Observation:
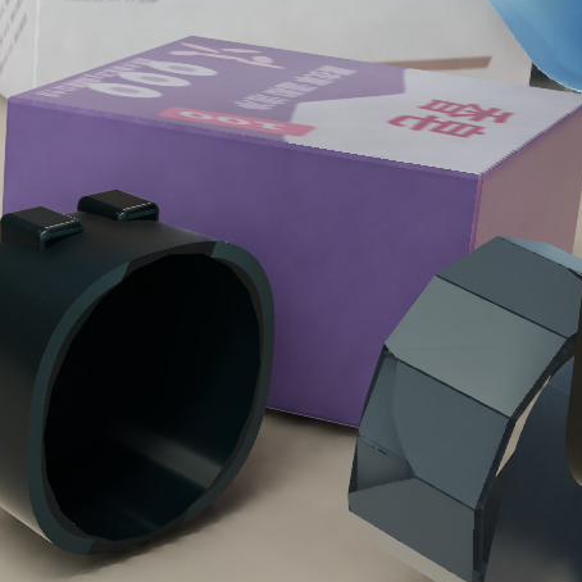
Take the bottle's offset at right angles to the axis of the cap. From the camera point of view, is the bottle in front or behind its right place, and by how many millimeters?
Behind, 1.4 mm
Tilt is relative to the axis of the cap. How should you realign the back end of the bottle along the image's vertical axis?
Tilt it up
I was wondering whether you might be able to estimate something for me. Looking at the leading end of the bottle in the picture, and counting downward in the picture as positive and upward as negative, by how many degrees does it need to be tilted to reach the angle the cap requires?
+5.1°
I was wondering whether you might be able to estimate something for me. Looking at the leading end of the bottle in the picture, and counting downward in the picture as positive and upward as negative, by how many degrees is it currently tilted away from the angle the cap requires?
-5.1°
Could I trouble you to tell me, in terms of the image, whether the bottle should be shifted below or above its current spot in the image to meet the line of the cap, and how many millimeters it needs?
Below, 13.2 mm
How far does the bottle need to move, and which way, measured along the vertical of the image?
13.2 mm toward the bottom
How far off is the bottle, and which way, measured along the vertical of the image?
13.2 mm toward the top
